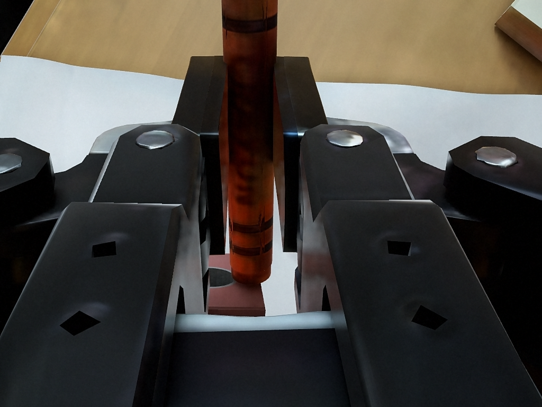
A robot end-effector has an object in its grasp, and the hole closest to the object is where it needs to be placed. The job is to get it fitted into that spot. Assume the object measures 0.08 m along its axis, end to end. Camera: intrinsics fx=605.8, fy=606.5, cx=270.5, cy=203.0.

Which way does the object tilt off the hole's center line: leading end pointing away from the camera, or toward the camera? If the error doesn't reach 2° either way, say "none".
Away

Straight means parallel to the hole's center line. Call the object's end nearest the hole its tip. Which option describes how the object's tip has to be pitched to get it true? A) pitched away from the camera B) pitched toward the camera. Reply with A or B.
B

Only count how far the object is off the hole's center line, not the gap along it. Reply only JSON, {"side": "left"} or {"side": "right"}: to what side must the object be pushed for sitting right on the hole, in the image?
{"side": "left"}

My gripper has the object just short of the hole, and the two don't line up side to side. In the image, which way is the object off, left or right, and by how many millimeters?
Right, 10.0 mm

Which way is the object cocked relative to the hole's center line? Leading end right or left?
Right

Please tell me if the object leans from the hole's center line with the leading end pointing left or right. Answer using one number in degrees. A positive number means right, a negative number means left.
4
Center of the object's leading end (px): x=251, y=275
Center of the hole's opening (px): x=209, y=277
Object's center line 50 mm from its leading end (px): x=249, y=81
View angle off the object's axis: 48°
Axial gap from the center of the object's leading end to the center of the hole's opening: 1.0 mm
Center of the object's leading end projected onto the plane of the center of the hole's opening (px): x=250, y=279
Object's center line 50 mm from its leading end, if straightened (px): x=264, y=63
